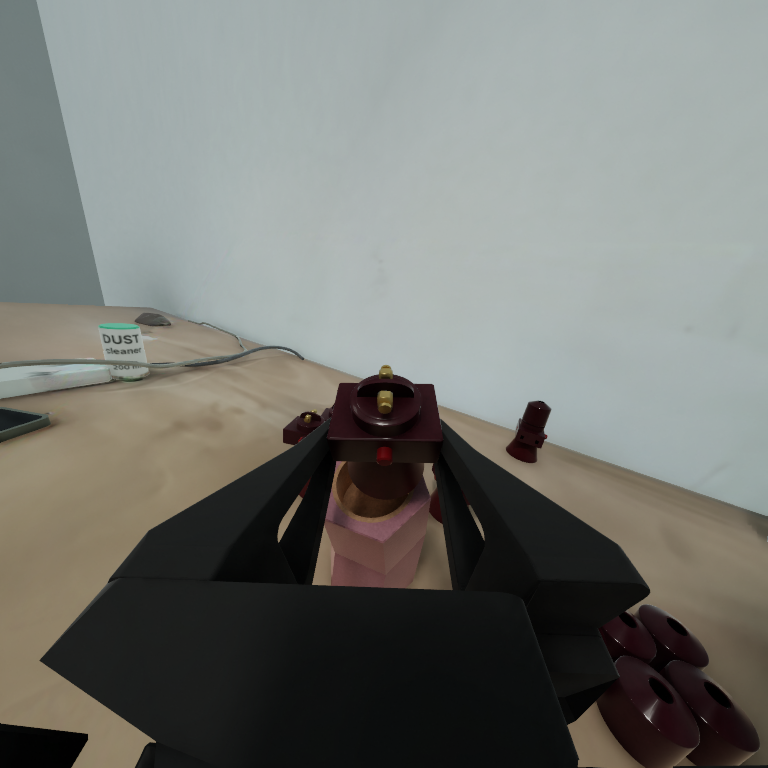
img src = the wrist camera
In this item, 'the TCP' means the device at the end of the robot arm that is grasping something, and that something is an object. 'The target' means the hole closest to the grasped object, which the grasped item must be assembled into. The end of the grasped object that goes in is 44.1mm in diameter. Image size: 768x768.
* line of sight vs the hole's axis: 33°
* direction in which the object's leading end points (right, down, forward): [0.01, 0.72, 0.69]
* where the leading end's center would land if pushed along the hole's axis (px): (386, 474)
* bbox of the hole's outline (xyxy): [336, 449, 410, 517]
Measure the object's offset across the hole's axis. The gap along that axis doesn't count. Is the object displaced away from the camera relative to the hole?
Yes
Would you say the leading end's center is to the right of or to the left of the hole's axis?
right
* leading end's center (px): (385, 460)
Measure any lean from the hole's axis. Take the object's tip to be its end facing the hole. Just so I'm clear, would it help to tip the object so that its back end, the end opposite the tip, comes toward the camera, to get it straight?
No
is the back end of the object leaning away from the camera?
no
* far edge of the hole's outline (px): (372, 449)
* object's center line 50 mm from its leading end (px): (385, 403)
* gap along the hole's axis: 14 mm
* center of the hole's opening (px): (373, 479)
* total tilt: 8°
